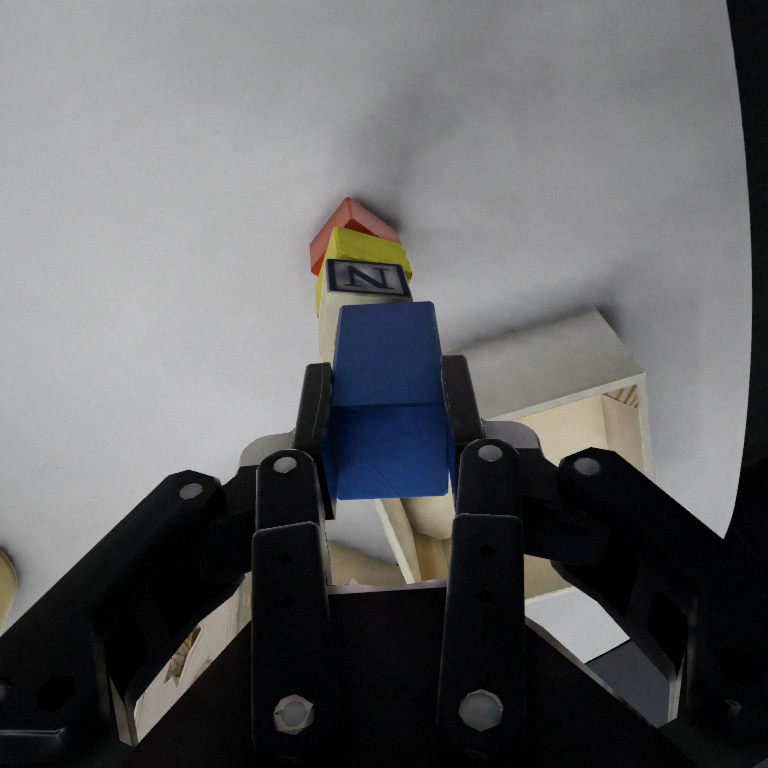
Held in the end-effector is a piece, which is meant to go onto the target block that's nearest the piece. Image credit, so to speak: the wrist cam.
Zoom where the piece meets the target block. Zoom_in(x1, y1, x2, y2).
zoom_in(270, 210, 610, 550)
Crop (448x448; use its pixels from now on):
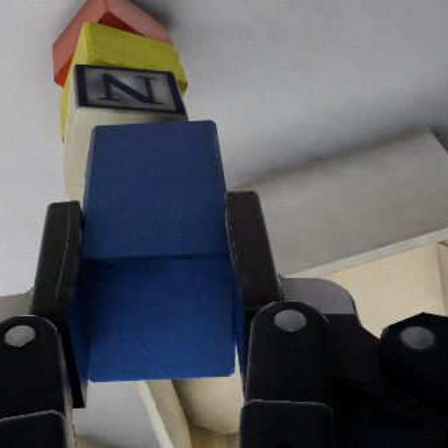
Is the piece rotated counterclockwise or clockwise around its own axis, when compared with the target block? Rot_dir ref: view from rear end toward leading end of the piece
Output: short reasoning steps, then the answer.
Across its leading end, its midline runs from (95, 179) to (216, 173)
Matched to the target block, that would run from (95, 168) to (215, 183)
So it's rolled about 11° counterclockwise
Answer: Counterclockwise
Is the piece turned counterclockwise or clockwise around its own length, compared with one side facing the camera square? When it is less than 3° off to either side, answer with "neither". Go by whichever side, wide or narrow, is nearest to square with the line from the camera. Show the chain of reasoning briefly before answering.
Across its leading end, its midline runs from (95, 179) to (216, 173)
Square to the camera, that would run from (94, 177) to (216, 175)
So it's rolled about 2° counterclockwise
Answer: neither
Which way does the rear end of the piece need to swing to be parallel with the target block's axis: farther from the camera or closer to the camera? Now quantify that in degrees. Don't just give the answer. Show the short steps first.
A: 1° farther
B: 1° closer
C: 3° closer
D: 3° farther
If it were straight, the piece would be seen about 31° from end-on
It's seen about 28° from end-on
Its rear end leans 31 - 28 = 3° closer to the camera, so its leading end points farther from the camera
Answer: D
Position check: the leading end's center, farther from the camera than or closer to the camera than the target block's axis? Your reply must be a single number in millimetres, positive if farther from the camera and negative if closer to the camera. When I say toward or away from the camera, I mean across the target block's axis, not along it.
-7.0
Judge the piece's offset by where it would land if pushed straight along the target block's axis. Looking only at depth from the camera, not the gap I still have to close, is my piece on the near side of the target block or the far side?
It's on the near side.
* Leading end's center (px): (155, 176)
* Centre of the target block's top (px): (126, 161)
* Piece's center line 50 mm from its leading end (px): (157, 297)
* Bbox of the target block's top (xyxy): [65, 106, 190, 212]
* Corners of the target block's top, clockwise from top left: (76, 106), (190, 115), (172, 212), (65, 205)
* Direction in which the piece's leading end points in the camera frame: [0.00, -0.52, 0.85]
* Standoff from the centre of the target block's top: 22.1 mm
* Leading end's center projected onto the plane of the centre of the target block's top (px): (146, 134)
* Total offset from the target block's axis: 9.6 mm
